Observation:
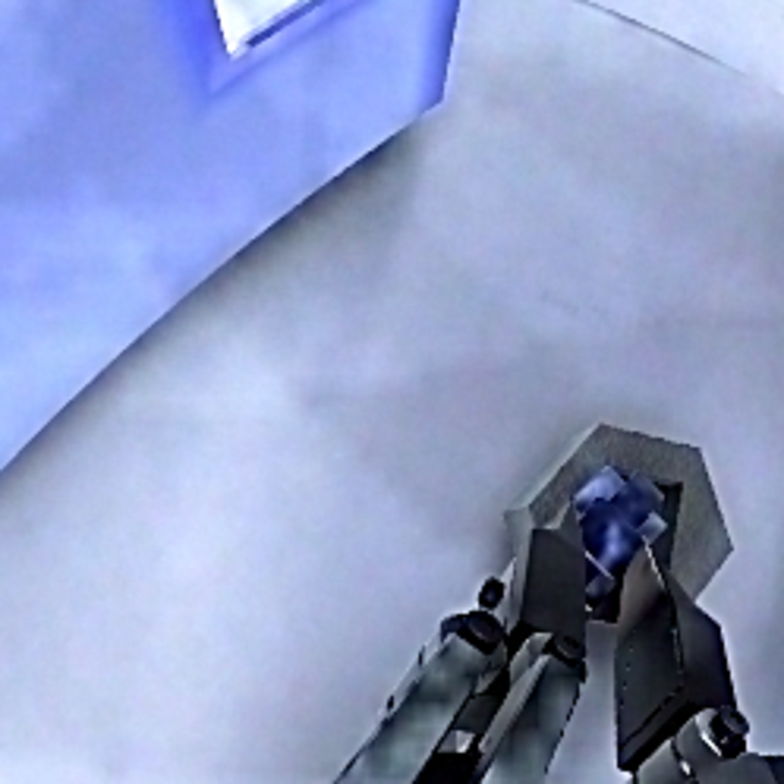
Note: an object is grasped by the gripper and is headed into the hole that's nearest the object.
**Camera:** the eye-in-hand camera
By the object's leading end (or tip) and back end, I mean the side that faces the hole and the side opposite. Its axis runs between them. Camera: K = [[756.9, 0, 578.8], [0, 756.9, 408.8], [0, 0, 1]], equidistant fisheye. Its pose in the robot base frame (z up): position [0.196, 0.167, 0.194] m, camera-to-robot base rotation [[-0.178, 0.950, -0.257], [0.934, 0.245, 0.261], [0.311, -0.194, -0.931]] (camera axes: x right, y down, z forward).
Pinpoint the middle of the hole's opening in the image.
(636, 529)

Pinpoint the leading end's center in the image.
(588, 539)

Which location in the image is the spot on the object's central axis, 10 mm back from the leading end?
(603, 537)

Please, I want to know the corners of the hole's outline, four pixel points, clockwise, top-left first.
(607, 464), (683, 482), (665, 592), (587, 578)

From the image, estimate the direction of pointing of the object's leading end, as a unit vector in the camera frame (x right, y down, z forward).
[-0.32, 0.20, 0.93]

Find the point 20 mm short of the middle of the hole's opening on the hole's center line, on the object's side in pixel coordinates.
(672, 525)

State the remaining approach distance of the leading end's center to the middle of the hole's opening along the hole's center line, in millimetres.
0 mm

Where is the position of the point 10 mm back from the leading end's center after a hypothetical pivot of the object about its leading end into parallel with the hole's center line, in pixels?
(602, 537)

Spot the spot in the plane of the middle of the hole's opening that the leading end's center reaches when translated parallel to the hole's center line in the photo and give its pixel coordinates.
(587, 539)

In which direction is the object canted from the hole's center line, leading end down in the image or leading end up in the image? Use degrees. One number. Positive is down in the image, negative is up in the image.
0

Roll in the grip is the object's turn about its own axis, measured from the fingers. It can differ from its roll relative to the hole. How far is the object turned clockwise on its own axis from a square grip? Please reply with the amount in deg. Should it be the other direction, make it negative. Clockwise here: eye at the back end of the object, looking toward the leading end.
17

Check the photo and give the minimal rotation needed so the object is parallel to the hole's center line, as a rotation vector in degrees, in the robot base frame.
[0, 0, 0]

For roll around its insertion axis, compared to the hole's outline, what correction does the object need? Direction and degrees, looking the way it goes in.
Counterclockwise 33°

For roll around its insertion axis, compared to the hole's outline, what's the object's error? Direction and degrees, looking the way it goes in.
Clockwise 33°

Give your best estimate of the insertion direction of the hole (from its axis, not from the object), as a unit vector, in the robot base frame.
[0.00, 0.00, -1.00]

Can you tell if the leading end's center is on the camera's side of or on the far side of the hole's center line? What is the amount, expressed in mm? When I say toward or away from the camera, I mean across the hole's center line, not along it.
12 mm to the camera's side

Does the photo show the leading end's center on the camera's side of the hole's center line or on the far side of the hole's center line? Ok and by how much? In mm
12 mm to the camera's side

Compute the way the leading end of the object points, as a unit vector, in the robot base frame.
[0.01, -0.01, -1.00]

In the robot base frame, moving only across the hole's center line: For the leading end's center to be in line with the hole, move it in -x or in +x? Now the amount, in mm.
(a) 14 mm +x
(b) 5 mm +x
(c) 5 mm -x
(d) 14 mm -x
c

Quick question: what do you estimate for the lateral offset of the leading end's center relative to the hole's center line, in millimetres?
12
